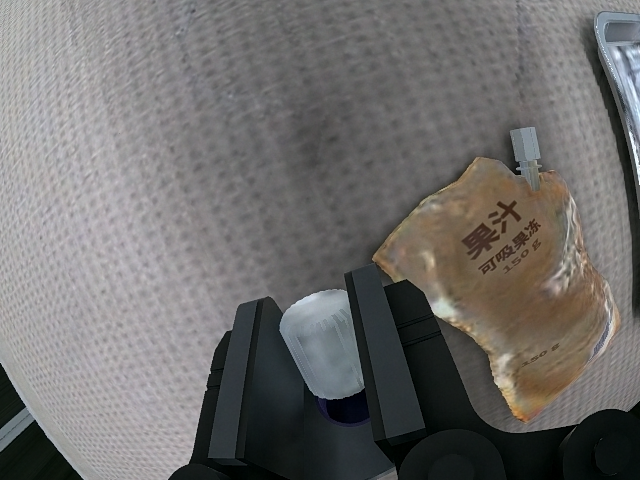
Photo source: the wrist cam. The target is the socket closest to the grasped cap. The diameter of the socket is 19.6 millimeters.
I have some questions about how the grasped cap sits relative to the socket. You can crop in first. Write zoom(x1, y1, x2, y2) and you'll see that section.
zoom(230, 240, 420, 430)
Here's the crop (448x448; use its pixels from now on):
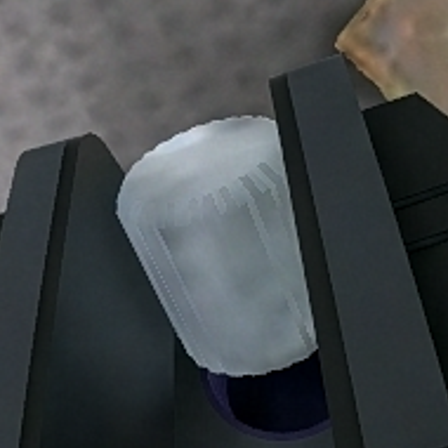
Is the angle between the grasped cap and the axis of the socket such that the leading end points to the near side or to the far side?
near side
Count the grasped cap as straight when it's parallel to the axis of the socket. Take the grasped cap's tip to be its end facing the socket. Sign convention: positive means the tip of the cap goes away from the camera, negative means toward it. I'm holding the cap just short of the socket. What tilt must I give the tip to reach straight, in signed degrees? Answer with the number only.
31
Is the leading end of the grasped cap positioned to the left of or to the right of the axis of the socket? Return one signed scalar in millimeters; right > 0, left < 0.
0.3
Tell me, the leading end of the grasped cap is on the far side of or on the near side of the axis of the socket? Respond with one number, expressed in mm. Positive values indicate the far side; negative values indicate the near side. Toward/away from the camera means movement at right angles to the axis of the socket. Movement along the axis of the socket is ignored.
0.0
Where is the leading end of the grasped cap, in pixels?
(269, 316)
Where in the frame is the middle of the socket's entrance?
(284, 358)
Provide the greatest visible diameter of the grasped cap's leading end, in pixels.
177
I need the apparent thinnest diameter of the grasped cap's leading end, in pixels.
105
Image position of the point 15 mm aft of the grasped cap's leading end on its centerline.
(220, 204)
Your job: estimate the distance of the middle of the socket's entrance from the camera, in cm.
9.3 cm
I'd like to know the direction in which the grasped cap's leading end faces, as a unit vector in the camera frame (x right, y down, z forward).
[0.35, 0.91, 0.21]
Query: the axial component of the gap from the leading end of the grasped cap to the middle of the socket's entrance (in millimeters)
15.3
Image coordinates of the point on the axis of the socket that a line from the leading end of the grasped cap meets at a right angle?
(266, 317)
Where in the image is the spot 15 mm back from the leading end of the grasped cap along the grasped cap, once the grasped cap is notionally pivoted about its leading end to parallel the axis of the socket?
(243, 258)
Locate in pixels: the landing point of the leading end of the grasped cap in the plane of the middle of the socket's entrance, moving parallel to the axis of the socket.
(287, 357)
